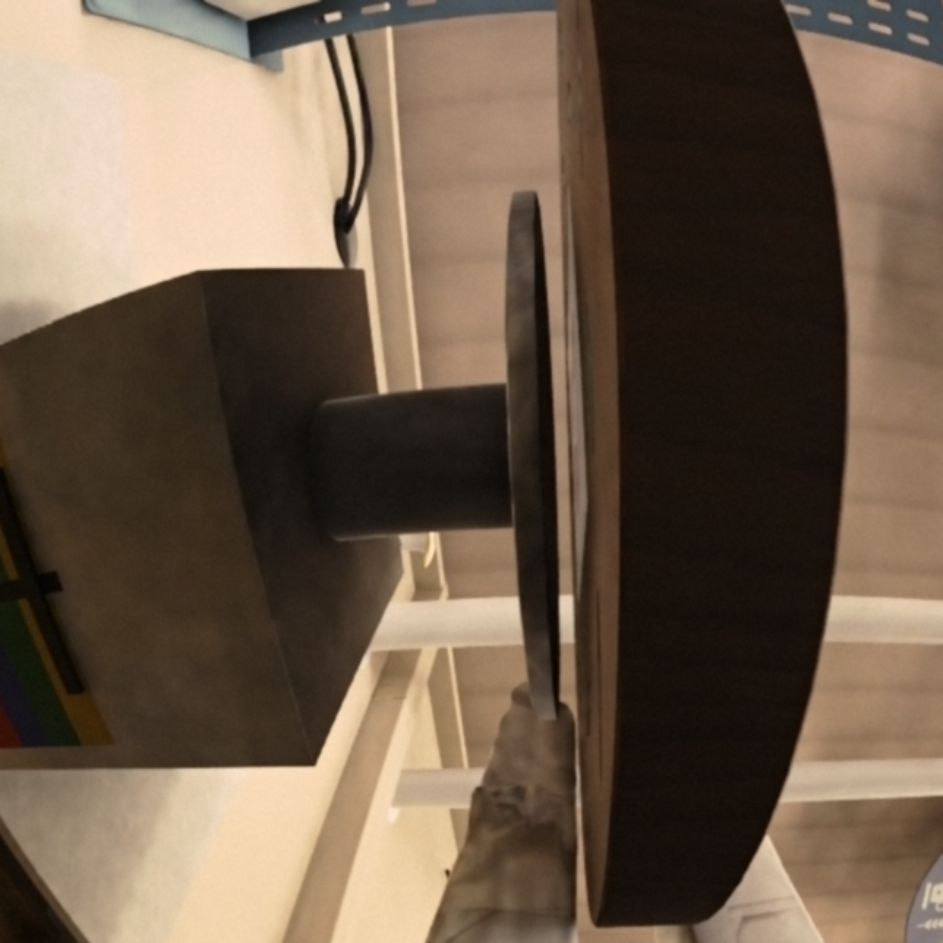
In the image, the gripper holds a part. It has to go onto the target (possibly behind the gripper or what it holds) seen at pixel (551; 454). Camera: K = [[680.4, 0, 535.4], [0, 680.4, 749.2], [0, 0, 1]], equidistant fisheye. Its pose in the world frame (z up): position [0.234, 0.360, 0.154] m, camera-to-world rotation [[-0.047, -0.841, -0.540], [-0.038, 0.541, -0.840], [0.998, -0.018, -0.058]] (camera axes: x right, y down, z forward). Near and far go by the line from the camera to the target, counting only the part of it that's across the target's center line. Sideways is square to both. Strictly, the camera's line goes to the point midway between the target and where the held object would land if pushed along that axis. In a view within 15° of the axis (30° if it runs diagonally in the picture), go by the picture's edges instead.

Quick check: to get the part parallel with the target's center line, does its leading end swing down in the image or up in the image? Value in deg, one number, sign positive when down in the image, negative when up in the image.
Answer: 0
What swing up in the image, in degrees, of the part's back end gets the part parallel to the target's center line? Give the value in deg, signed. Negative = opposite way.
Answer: 0
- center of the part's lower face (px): (575, 413)
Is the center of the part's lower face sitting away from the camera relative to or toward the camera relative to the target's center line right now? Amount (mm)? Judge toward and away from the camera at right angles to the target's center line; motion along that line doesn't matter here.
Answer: Can't tell exactly from this view: somewhere between 23.0 mm toward and 2.0 mm away. A closer look or another angle would help.
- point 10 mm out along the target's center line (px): (620, 453)
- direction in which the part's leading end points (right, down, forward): [-1.00, 0.02, 0.04]
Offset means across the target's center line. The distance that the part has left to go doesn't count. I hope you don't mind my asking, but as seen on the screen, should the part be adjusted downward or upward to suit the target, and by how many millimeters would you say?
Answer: Downward, 6.0 mm
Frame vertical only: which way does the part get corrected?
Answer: Toward the bottom
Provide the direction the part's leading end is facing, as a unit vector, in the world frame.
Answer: [0.01, 0.01, -1.00]
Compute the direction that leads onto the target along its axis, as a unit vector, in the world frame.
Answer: [0.00, 0.00, -1.00]
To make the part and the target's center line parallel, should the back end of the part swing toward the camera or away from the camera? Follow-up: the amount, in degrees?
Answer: toward, 1°
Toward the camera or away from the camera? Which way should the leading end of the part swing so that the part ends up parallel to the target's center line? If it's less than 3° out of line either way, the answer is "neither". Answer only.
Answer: neither
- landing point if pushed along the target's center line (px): (549, 414)
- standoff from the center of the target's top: 3.6 mm
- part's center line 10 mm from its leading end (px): (646, 413)
